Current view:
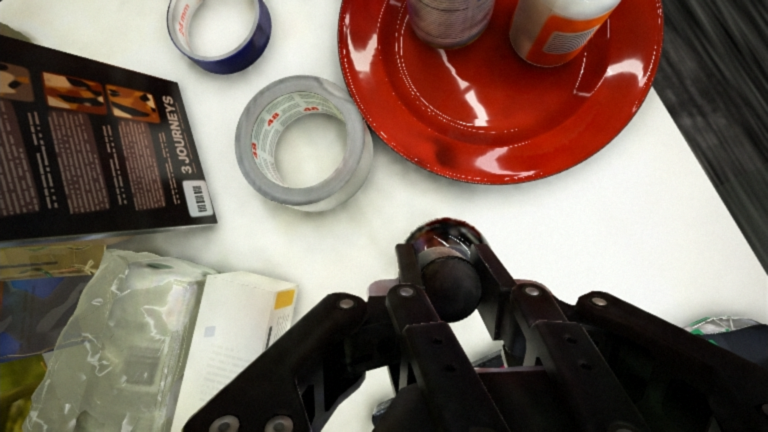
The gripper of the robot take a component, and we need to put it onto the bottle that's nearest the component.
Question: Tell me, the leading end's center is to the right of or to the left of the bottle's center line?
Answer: Left

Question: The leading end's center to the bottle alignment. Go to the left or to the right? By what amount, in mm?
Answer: Right, 7 mm

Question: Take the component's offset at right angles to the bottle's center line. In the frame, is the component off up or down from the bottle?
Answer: down

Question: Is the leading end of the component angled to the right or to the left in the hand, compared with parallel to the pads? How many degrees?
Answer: 0°

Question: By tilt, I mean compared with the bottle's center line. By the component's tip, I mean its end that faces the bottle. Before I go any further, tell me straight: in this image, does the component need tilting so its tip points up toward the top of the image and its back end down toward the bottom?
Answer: No

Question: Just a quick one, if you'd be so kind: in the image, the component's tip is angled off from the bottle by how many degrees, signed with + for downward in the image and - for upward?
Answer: -10°

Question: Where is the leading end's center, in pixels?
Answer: (438, 277)

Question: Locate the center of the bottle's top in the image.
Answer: (450, 267)

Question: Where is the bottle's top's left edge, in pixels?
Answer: (428, 267)

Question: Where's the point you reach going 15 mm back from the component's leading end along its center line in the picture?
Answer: (446, 286)

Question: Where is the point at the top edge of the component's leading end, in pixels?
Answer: (439, 245)

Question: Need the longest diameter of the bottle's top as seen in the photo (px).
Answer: 44 px

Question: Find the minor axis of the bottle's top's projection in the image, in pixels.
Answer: 43 px

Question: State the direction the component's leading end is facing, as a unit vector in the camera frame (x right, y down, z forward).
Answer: [-0.06, -0.09, 0.99]

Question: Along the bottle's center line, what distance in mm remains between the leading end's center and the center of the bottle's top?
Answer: Can't tell exactly when looking along the axis: about 27 to 49 mm. A side view would settle it.

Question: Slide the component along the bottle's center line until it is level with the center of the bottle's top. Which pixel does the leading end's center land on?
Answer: (436, 272)

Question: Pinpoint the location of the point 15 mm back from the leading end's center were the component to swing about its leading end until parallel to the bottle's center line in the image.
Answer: (439, 280)
